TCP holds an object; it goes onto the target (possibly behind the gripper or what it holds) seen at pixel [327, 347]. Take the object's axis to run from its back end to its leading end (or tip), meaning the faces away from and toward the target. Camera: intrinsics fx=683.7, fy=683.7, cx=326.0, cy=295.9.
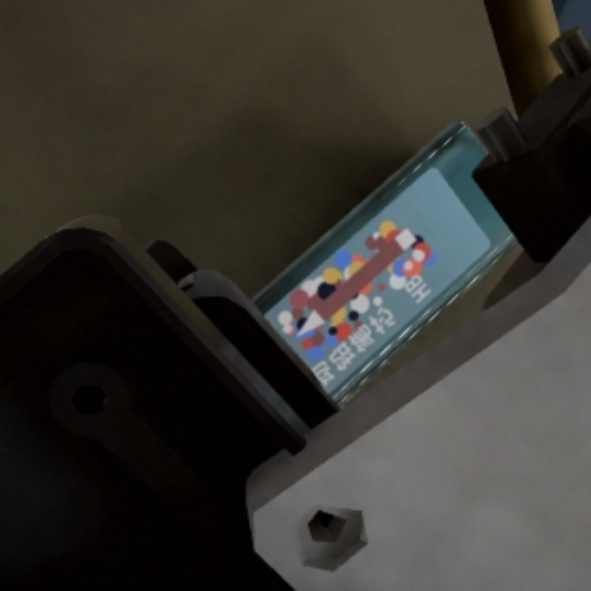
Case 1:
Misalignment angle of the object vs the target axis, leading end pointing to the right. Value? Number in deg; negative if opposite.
-3
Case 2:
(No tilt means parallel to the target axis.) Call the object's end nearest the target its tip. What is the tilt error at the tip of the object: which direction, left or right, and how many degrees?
Left, 3°
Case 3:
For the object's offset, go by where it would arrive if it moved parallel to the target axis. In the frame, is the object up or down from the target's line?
It's up from the line in the frame.
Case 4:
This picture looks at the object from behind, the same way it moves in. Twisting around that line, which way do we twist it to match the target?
Counterclockwise.
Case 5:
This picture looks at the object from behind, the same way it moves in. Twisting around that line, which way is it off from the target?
Clockwise.
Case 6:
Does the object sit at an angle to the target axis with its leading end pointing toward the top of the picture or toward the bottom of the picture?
down
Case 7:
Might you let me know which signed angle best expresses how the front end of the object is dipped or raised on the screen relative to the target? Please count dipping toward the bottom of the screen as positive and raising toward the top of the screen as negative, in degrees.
+3°
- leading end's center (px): [312, 326]
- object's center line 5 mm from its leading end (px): [317, 331]
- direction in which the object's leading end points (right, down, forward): [-0.25, -0.16, 0.96]
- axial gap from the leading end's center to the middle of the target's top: 6 mm
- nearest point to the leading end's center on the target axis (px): [331, 353]
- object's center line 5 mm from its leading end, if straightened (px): [316, 332]
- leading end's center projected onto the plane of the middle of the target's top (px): [308, 320]
